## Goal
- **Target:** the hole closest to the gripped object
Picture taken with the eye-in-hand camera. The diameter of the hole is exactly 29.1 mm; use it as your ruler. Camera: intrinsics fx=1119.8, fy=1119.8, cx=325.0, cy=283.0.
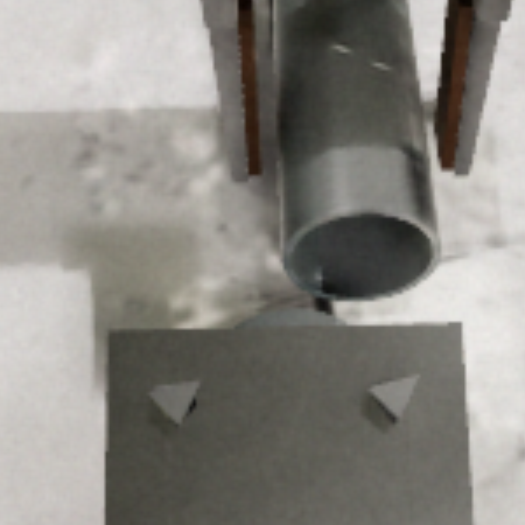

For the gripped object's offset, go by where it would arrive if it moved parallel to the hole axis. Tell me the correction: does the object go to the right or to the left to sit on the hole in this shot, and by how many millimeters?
To the right, 14.4 millimeters
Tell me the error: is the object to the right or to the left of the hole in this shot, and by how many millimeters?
To the left, 14.4 millimeters
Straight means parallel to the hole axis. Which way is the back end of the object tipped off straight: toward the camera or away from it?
The back end is tipped toward the camera.
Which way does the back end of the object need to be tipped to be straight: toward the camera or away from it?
The back end needs to be tipped away from the camera.
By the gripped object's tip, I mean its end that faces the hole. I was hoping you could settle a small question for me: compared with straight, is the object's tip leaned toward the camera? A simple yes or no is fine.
No
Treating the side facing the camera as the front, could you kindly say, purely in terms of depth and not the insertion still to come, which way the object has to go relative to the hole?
Toward the back
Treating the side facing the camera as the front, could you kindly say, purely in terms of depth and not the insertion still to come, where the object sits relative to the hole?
In front of it
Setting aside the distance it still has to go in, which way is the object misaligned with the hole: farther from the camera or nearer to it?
Nearer
